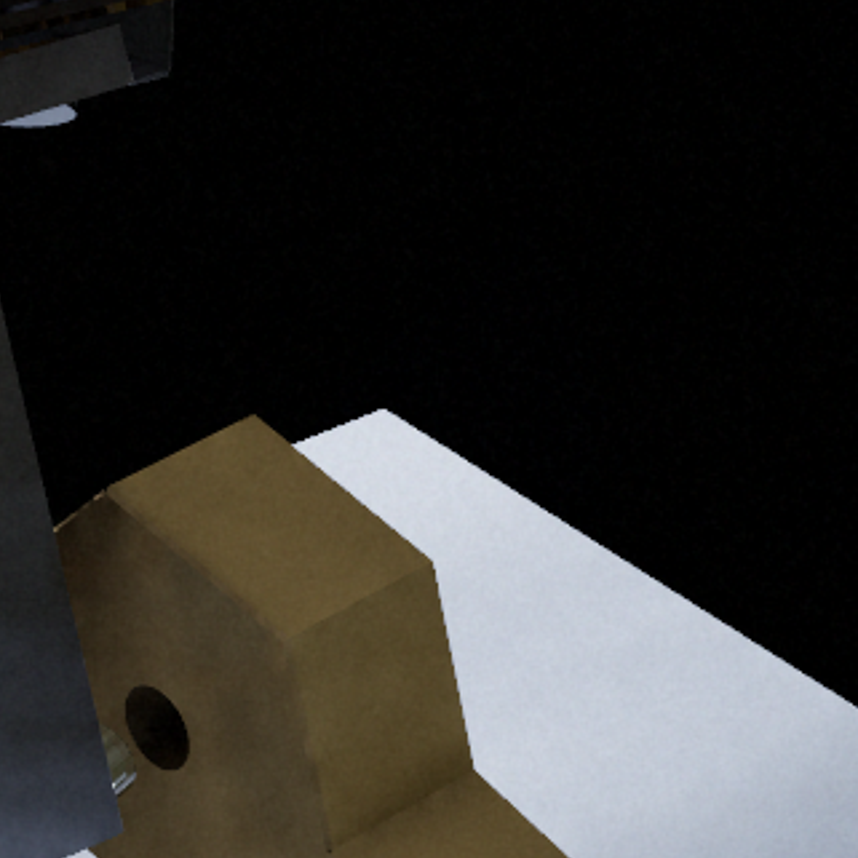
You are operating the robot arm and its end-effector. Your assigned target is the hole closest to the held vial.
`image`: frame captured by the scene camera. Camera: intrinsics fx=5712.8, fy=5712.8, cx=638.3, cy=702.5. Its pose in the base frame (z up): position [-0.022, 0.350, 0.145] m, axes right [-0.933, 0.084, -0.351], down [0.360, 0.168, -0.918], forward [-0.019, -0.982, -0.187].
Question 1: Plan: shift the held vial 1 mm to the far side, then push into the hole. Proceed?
Not yet. Swing the held vial's tail end 9.6° toward the top of the picture and 5.6° to the far side, pivoting on its leading end. Then make that move, and slide it straight in.
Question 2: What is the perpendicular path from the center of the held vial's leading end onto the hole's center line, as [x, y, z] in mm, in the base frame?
[0.4, -0.6, -0.4]
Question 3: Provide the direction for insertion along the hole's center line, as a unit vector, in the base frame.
[-0.78, -0.63, 0.00]
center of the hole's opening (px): (157, 728)
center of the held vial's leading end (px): (104, 753)
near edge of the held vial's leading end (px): (128, 740)
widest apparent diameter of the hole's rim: 92 px
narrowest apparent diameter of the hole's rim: 53 px
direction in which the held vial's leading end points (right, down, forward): [0.52, -0.50, 0.69]
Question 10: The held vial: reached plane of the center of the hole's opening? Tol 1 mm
no
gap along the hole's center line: 8 mm
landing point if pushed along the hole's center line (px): (159, 724)
